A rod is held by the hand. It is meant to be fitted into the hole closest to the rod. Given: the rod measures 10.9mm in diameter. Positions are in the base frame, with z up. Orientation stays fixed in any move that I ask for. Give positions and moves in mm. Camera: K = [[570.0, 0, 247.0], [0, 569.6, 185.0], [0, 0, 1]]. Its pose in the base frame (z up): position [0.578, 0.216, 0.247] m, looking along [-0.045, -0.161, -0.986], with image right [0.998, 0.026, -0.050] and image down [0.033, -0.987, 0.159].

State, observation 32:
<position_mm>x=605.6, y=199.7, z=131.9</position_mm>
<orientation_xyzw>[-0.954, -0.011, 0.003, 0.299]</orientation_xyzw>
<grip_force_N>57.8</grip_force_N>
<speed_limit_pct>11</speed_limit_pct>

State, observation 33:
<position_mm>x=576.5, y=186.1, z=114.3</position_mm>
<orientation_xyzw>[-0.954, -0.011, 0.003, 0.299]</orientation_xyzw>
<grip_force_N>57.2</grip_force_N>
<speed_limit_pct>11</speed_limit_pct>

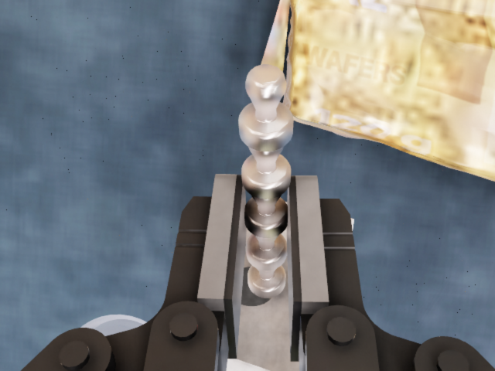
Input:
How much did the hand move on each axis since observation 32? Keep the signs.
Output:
x=-29.1, y=-13.6, z=-17.6
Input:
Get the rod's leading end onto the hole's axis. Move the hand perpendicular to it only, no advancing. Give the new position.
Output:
x=572.2, y=185.9, z=114.4
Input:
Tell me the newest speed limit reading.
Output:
11%
